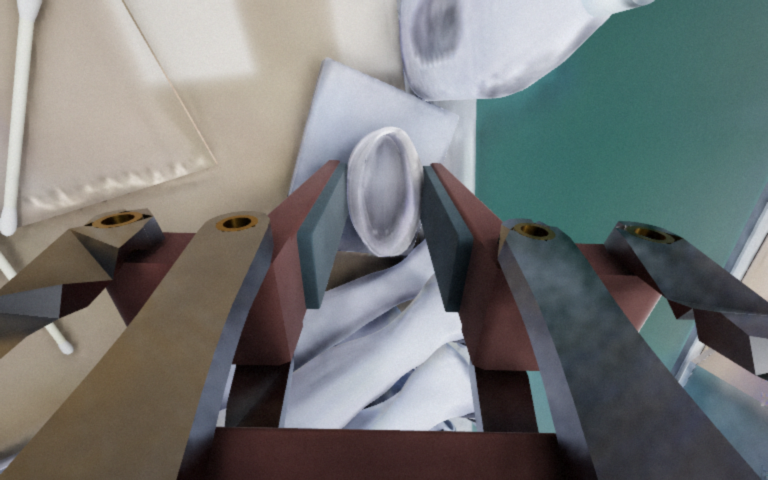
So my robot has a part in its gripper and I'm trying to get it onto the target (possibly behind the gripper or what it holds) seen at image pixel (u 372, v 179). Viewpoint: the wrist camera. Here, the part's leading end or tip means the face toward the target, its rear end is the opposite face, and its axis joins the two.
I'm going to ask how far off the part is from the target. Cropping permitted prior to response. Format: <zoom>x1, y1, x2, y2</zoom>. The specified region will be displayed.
<zoom>170, 0, 570, 400</zoom>
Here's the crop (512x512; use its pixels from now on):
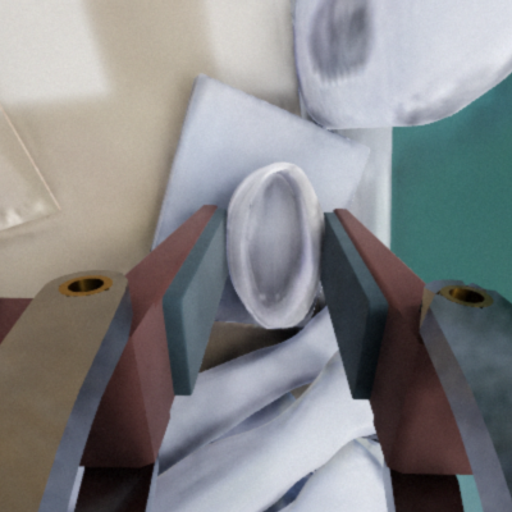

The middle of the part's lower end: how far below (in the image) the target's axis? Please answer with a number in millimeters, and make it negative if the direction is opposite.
+3

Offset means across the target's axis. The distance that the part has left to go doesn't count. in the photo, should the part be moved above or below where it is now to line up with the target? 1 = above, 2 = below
1

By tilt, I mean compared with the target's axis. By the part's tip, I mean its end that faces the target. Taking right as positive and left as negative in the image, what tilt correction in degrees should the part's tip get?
-12°

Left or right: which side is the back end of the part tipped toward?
Left

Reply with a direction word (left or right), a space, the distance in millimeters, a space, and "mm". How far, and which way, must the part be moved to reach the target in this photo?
left 2 mm

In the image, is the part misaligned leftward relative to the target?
No

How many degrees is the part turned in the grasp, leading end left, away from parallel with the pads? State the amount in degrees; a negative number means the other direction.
+10
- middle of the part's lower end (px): (268, 239)
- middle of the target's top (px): (258, 229)
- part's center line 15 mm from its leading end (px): (277, 253)
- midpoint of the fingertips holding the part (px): (274, 243)
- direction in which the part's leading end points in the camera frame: [-0.18, -0.43, 0.88]
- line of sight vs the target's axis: 23°
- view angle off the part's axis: 18°
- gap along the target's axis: 4 mm
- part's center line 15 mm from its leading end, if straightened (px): (287, 251)
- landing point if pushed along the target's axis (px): (264, 236)
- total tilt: 12°
